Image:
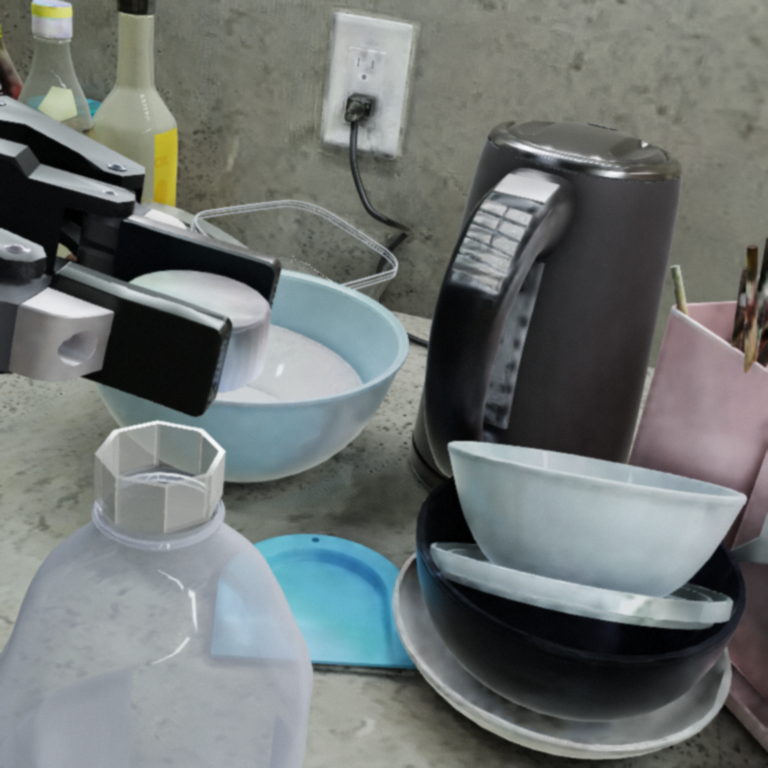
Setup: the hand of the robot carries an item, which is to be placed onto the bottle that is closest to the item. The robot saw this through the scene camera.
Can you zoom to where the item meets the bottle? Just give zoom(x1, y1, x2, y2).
zoom(0, 270, 280, 550)
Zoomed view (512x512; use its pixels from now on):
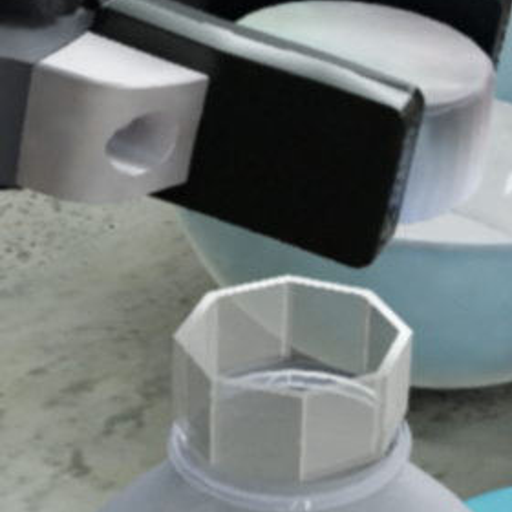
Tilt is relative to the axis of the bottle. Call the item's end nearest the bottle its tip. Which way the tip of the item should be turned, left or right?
It should be turned to the right.
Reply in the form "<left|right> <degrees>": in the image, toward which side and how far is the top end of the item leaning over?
right 2.9
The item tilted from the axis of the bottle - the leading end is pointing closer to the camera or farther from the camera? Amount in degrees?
1.3° farther
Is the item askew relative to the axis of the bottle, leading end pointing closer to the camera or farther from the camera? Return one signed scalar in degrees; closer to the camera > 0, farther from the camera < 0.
-1.3
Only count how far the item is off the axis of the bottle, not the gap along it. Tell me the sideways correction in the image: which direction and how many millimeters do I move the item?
Left, 5.4 mm
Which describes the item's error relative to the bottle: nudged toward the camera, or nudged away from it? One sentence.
It's nudged away from the camera.
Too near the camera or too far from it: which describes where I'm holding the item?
Too far from it.
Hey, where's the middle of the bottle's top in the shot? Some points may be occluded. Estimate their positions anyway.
x=295, y=333
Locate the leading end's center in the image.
x=347, y=161
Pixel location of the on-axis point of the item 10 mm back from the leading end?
x=355, y=89
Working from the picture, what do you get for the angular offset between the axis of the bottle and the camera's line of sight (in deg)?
58.5
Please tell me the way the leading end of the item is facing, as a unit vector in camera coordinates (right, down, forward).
[-0.18, 0.87, 0.46]
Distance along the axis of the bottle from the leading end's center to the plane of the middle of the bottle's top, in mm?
17.1 mm
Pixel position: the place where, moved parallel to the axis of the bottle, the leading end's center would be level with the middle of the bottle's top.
x=341, y=279
